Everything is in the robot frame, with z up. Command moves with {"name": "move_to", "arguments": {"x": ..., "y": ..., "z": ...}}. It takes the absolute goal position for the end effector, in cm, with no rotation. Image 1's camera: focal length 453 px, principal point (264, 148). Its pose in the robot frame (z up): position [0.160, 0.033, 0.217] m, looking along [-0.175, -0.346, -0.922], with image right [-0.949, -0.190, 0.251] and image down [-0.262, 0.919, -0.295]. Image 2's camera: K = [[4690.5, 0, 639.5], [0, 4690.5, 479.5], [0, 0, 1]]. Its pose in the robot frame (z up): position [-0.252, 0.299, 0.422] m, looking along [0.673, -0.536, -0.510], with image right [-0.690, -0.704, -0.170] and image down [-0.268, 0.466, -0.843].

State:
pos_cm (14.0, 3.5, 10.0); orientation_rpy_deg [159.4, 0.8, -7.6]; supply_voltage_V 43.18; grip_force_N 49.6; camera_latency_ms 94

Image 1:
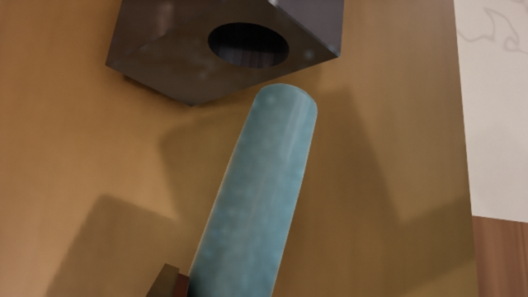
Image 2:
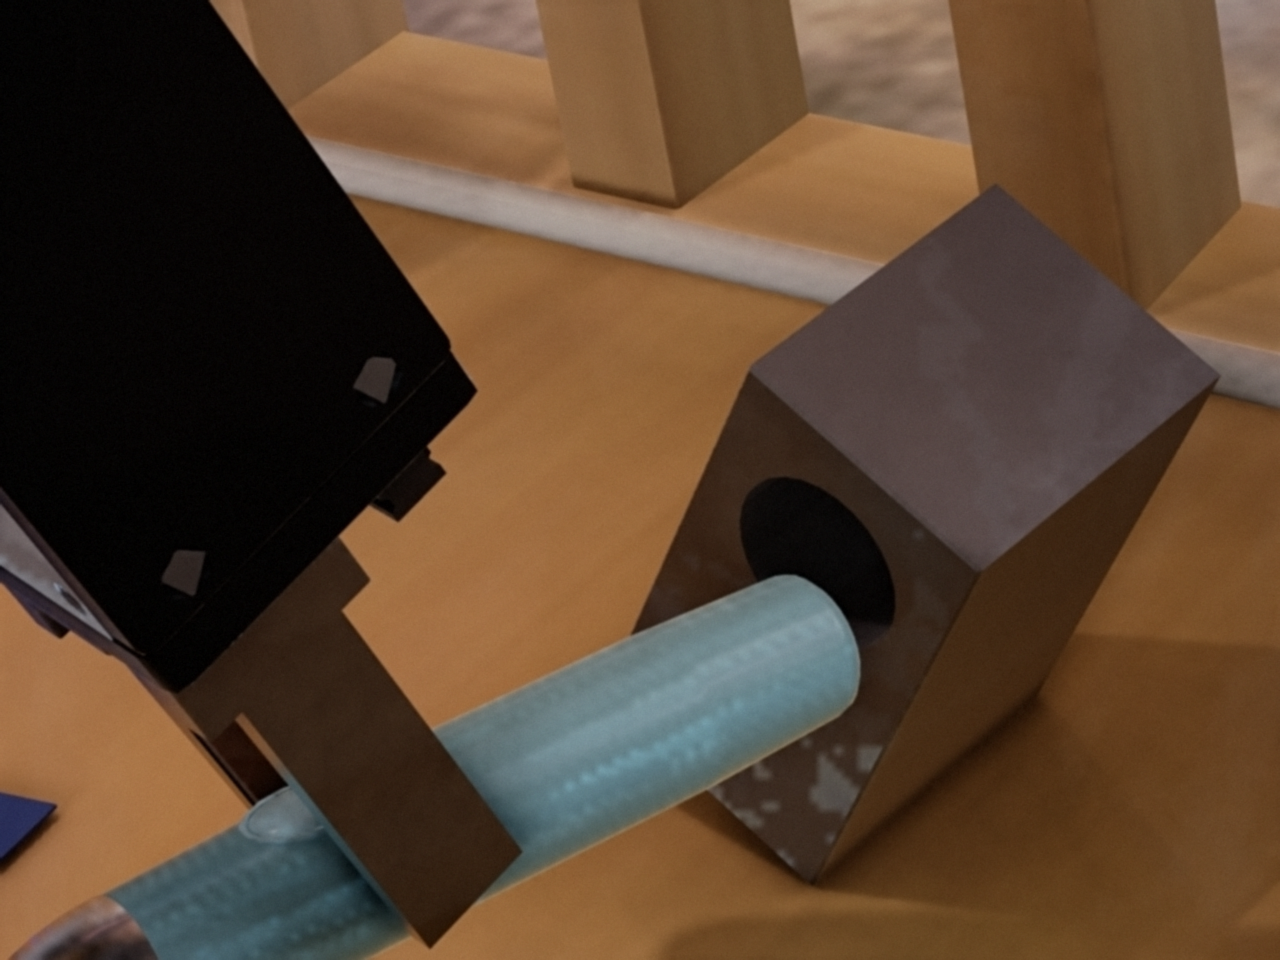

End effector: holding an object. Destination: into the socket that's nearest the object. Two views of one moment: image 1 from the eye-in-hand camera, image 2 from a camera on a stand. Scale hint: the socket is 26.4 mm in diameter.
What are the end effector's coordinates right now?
(14.0, 3.5, 10.0)
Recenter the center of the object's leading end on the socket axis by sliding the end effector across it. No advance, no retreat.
{"name": "move_to", "arguments": {"x": 15.4, "y": 3.6, "z": 9.8}}
